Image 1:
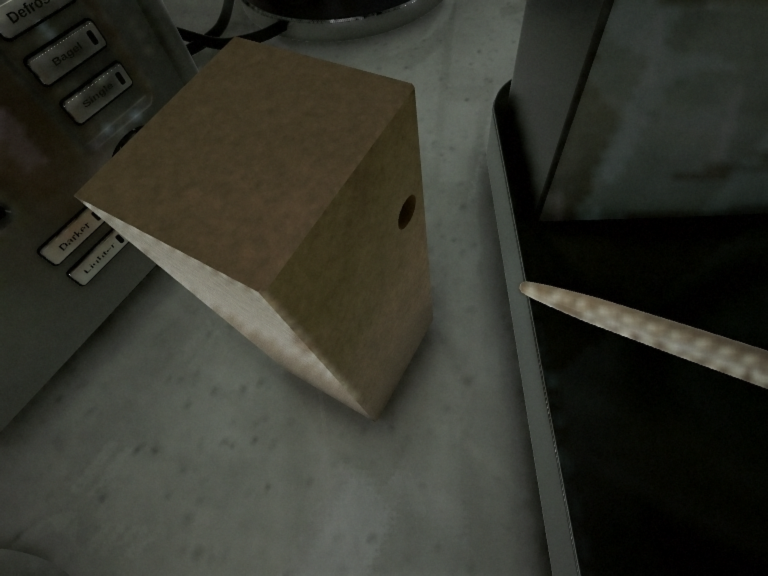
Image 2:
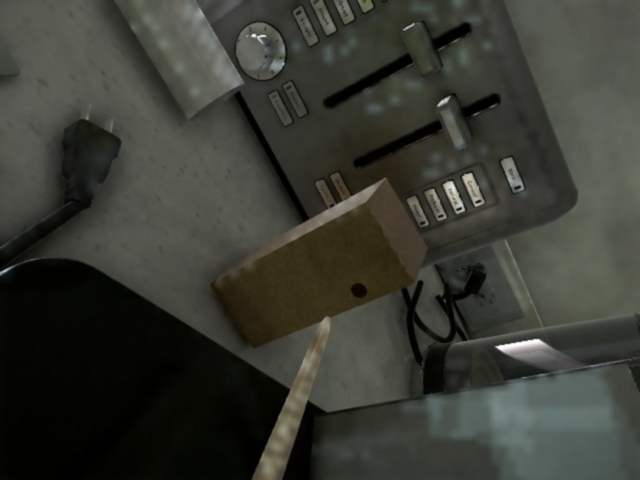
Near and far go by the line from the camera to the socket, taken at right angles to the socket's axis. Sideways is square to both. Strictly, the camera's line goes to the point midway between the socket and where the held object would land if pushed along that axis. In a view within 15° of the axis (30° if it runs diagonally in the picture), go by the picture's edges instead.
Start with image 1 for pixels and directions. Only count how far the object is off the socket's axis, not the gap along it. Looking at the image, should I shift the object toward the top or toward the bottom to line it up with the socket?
Shift it toward the top of the image.
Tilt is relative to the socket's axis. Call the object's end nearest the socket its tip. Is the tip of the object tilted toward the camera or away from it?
away
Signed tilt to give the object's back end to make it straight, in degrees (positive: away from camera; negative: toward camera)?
+19°
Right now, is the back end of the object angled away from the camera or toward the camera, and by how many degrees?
Toward the camera, 19 degrees
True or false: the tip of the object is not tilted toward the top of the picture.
True
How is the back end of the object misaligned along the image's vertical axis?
Tilted up
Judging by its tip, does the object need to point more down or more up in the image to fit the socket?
up
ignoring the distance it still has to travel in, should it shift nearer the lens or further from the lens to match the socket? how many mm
nearer the lens, 3 mm
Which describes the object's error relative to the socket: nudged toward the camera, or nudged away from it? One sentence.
It's nudged away from the camera.
